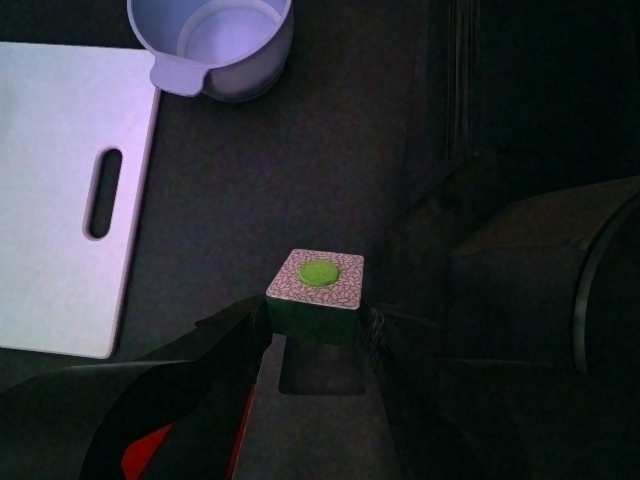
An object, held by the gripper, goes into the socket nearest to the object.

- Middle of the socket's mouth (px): (322, 352)
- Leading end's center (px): (320, 308)
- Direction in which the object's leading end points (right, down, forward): [0.01, 0.89, 0.47]
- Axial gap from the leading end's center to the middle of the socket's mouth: 28.8 mm
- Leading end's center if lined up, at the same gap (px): (321, 313)
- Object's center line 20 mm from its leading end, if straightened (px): (319, 275)
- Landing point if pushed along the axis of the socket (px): (321, 346)
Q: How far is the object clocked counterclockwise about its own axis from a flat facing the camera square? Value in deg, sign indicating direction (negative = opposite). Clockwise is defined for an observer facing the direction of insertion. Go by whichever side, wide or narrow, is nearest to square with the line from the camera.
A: -12
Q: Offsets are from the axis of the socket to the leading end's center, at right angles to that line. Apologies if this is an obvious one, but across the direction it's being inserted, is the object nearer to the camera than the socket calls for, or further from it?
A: further
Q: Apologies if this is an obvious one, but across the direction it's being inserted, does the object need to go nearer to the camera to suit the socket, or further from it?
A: nearer
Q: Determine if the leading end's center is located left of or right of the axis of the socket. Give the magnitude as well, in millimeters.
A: Left, 0.5 mm
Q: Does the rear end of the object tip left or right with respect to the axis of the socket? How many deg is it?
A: Right, 1 degree
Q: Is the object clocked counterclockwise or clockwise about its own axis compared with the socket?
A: Clockwise
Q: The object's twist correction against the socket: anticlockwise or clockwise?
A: The twist correction is anticlockwise.
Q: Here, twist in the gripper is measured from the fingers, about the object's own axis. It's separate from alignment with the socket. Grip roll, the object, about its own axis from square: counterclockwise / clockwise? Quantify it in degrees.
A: Clockwise, 12 degrees
